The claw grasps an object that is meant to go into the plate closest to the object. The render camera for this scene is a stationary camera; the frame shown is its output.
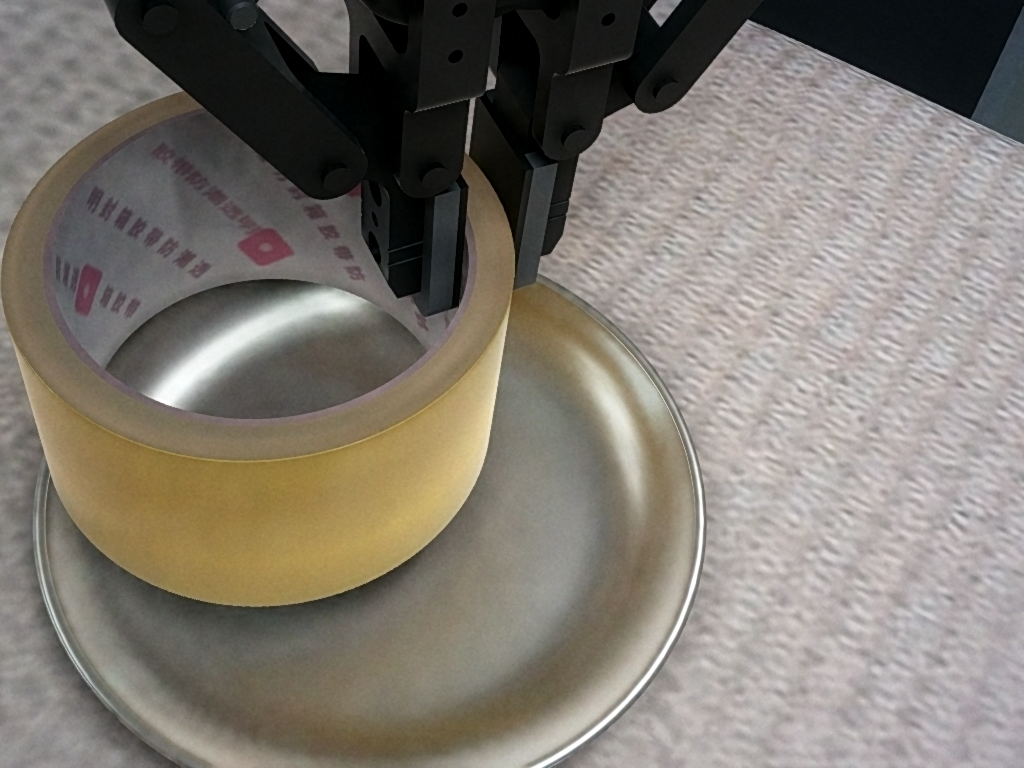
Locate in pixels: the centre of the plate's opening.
(377, 484)

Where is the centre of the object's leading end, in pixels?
(272, 412)

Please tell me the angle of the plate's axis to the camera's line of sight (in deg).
31.5 deg

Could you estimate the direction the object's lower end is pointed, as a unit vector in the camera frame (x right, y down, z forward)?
[-0.10, 0.59, 0.80]

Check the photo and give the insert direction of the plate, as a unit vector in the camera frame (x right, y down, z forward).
[-0.08, 0.58, 0.81]

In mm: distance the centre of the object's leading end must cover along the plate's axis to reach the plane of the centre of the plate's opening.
3.2 mm

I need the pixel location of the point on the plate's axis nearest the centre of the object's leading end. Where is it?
(377, 476)

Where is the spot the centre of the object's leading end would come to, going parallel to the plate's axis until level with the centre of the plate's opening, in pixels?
(273, 420)

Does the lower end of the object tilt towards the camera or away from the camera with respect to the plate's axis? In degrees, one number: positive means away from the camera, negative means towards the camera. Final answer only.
-0.5

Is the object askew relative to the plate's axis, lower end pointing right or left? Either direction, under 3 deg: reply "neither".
neither

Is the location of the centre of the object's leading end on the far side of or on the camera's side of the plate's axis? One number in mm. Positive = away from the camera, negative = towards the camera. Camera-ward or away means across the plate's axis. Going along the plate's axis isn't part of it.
17.2

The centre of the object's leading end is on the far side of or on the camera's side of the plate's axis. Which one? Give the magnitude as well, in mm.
far side, 17.2 mm

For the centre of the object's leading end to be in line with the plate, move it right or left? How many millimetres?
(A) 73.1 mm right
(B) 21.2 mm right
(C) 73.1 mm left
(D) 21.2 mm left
B
